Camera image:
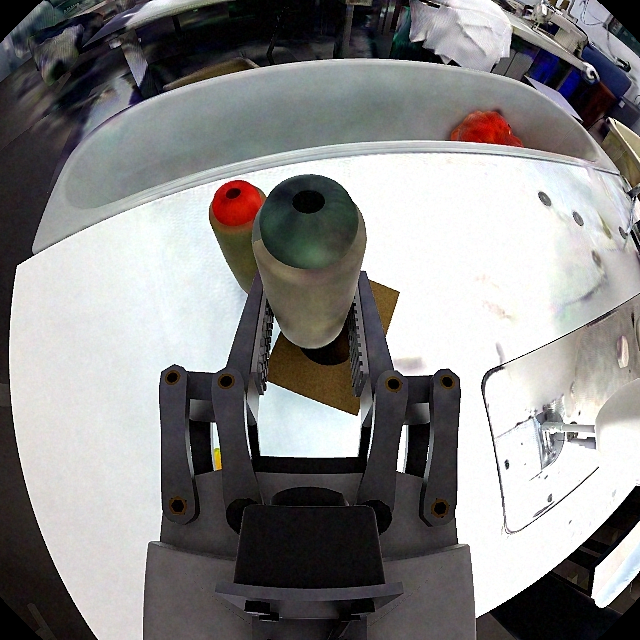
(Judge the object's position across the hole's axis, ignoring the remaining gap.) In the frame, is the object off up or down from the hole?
up

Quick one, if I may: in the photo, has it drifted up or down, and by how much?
Up, 7.4 mm

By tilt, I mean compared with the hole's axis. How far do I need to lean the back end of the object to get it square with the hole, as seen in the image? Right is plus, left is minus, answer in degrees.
2°

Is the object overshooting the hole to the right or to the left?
left
